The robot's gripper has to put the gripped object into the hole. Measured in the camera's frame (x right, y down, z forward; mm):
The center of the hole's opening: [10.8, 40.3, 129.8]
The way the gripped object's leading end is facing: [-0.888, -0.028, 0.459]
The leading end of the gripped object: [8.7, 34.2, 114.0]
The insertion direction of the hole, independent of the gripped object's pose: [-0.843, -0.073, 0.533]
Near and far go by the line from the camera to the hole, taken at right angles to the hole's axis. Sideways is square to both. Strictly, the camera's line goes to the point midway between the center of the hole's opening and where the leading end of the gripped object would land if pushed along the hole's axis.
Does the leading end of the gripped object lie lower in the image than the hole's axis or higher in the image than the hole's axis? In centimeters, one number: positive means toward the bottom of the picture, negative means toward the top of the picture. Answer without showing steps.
-0.1
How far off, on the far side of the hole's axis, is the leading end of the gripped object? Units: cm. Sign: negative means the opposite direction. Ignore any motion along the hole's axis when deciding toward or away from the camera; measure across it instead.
-1.6
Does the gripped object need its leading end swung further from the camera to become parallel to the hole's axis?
yes
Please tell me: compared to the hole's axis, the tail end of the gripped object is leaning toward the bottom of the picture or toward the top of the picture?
up
